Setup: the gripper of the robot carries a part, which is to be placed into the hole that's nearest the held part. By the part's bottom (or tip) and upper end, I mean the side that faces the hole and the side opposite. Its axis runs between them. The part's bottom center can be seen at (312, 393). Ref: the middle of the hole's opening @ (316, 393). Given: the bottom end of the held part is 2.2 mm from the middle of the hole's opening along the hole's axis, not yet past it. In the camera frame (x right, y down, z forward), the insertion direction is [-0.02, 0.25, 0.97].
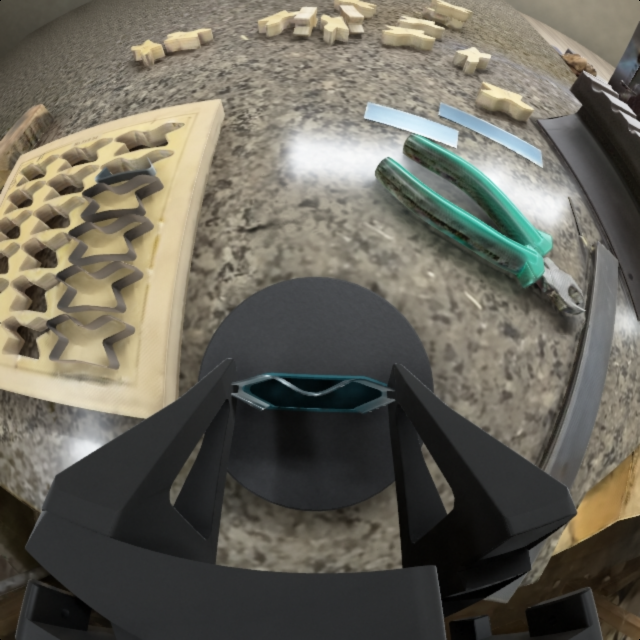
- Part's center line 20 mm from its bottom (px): (312, 395)
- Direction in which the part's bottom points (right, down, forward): [-0.03, 0.21, 0.98]
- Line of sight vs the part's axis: 2 deg
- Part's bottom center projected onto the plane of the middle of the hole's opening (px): (312, 393)

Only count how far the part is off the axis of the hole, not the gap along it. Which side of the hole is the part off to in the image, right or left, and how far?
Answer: Left, 2 mm

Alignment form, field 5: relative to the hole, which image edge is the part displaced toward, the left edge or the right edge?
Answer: Left edge

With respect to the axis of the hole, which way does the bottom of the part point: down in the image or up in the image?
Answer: Up

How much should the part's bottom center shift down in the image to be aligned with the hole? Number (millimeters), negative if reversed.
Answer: 0

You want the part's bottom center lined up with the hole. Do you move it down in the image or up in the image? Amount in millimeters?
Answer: 0 mm
